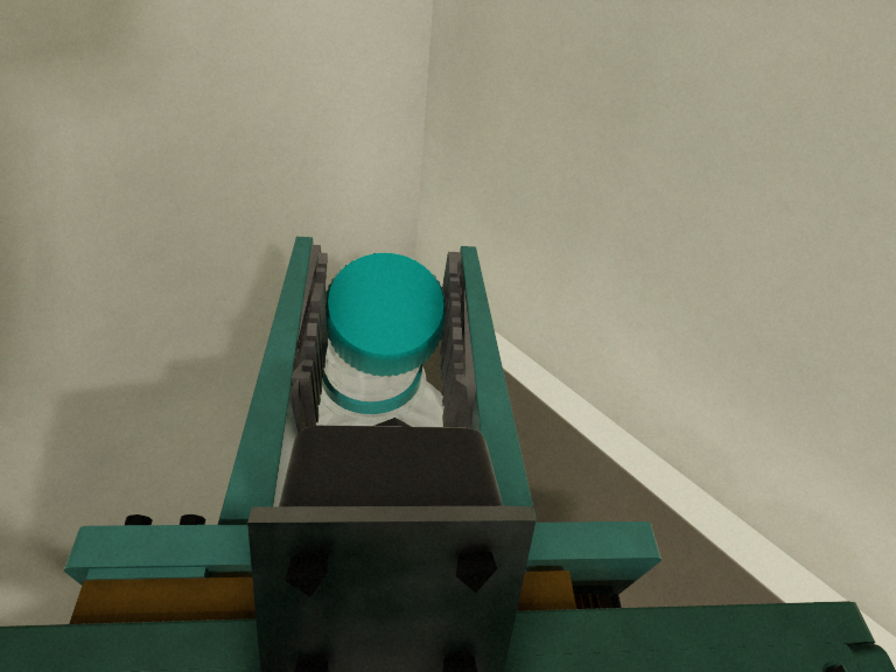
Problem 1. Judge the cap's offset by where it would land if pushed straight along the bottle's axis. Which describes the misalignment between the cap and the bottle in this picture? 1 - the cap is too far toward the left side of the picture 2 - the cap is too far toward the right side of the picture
2
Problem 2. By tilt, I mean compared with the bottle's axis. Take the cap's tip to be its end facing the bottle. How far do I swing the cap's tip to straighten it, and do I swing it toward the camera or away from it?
19°, toward the camera
